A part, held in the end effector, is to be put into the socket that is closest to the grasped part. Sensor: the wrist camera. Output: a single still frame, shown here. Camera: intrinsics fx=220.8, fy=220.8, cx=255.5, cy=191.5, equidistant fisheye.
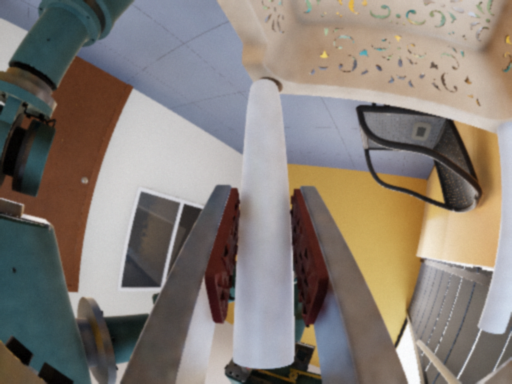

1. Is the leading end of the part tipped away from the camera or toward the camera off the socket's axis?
away
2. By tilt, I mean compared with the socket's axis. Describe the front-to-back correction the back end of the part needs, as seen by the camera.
Leaning away from the camera
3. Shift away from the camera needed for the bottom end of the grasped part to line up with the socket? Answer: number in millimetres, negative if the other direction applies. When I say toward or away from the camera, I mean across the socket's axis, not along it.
10.3
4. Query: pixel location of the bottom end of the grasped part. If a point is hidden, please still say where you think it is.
(264, 90)
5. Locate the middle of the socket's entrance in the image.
(269, 85)
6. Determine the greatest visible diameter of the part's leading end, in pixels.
28
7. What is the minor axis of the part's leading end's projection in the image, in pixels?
22
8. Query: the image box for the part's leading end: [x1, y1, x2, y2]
[250, 78, 278, 101]
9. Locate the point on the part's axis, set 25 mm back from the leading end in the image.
(264, 120)
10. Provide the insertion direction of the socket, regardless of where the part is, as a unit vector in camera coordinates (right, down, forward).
[0.26, -0.96, 0.13]
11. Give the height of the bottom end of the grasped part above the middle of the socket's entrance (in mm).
11.5
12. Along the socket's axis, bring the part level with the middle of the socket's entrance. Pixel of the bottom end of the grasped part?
(269, 74)
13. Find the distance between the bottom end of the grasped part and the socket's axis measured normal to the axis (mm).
10.6
